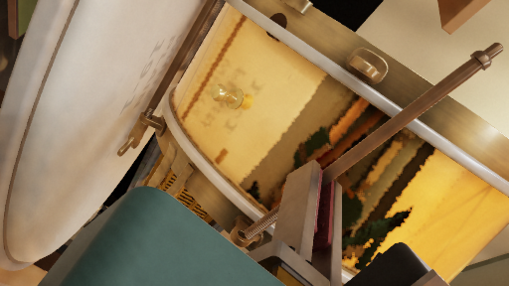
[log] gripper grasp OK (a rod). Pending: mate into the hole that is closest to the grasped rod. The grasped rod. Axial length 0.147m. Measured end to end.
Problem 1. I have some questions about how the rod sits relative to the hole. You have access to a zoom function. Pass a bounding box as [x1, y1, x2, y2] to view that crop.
[210, 170, 310, 270]
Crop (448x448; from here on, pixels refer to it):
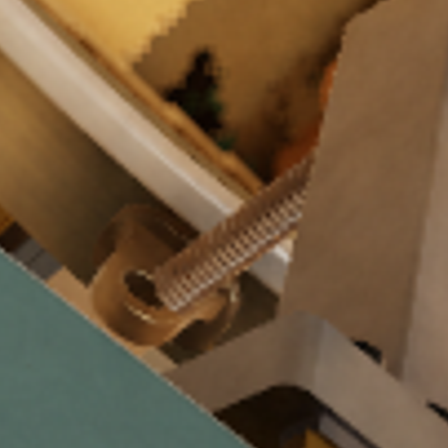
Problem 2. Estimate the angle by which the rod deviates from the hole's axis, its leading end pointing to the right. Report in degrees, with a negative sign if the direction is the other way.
-15
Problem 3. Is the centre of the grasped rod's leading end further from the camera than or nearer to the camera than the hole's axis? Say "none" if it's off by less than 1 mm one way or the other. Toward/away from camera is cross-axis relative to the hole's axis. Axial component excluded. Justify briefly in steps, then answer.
Leading end at (167, 294), hole at (146, 288)
Gap along the axis ≈ 6.2 mm
Pushed straight in, it lands at (140, 331)
Its miss has a component of 37.8 px nearer to the camera
Scale that way ≈ 3.89 px/mm
Offset = 37.8 / 3.89 = 9.7 mm
Answer: nearer
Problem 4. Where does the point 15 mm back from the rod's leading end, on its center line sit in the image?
(256, 227)
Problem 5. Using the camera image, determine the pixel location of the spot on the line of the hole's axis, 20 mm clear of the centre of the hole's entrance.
(230, 171)
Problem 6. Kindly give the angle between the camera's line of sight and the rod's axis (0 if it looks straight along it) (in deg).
61°
